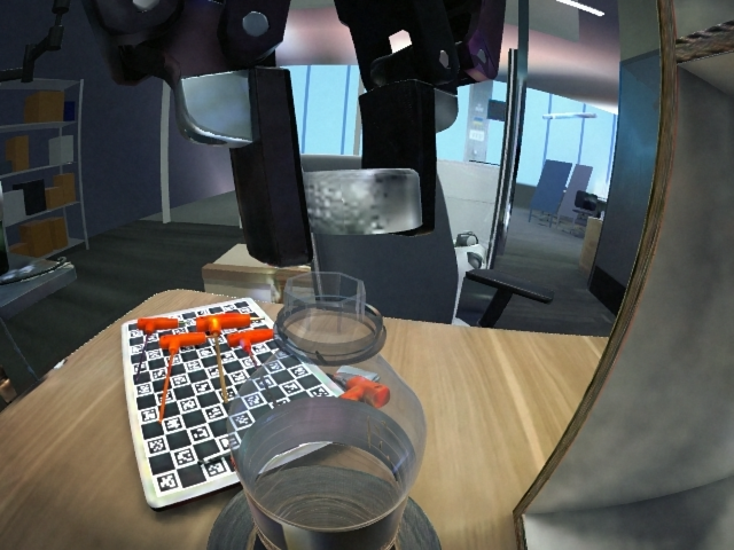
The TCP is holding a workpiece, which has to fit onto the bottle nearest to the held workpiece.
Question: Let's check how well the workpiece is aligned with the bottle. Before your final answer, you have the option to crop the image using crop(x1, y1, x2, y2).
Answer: crop(250, 130, 530, 410)
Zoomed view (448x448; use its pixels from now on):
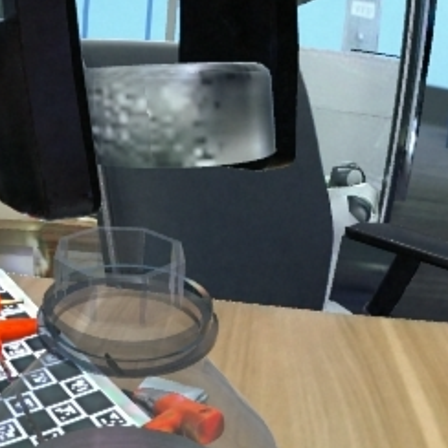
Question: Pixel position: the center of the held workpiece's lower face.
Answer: (176, 149)
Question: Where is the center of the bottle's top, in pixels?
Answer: (119, 249)
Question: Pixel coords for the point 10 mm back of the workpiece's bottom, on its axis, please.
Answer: (173, 74)
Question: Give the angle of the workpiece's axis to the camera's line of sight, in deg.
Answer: 81
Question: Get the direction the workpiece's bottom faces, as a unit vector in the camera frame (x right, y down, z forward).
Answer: [0.03, 0.95, 0.31]
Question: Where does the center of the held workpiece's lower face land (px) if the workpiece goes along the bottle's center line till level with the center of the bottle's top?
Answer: (167, 271)
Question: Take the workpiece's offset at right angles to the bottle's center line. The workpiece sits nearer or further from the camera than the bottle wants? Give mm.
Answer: Nearer, 7.2 mm.
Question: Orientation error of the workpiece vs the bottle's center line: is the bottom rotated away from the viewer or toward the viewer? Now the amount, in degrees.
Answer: 3° toward
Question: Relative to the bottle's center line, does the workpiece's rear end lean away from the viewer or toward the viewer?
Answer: Away
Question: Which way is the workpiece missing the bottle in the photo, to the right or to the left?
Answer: It's missing it to the right.
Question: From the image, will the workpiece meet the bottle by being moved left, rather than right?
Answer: Yes
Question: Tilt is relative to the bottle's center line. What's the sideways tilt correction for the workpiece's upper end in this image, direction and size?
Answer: Right, 6°
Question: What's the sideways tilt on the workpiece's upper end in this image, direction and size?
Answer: Left, 6°
